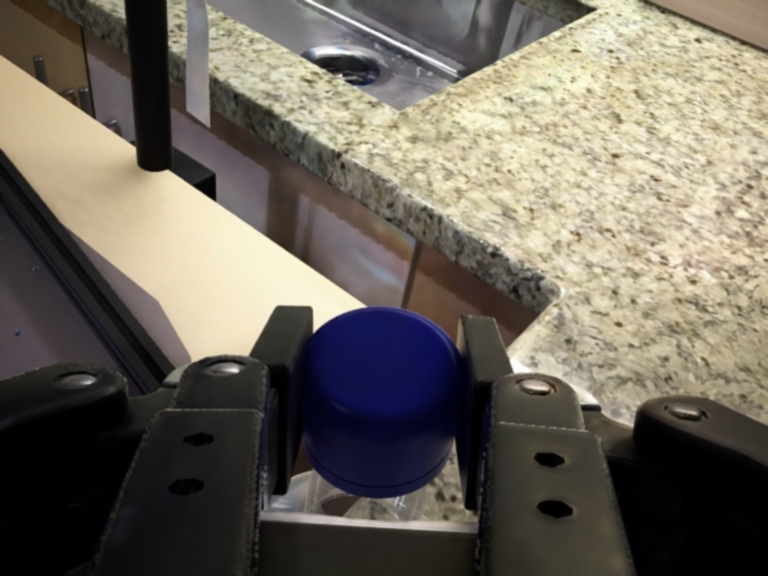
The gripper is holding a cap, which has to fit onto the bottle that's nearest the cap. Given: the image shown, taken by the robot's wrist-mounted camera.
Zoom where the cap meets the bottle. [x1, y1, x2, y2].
[160, 256, 480, 576]
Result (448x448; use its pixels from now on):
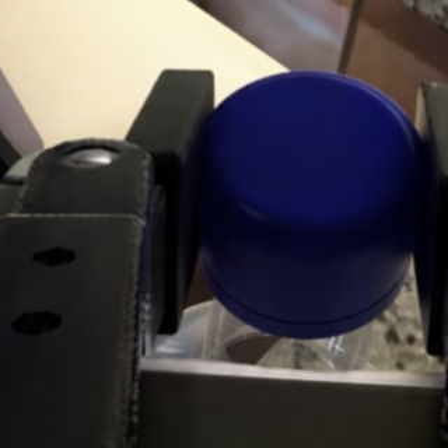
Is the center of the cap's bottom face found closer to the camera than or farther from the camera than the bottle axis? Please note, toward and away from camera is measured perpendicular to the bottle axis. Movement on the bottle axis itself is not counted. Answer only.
farther
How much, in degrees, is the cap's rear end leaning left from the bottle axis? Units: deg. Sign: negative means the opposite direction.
6
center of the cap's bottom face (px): (305, 245)
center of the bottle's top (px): (291, 325)
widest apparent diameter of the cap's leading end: 212 px
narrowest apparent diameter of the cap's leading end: 176 px
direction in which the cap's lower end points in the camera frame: [-0.04, 0.72, 0.69]
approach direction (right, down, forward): [-0.15, 0.71, 0.69]
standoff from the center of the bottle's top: 17 mm
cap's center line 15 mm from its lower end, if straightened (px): (321, 179)
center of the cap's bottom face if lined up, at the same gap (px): (307, 261)
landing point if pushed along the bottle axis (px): (289, 310)
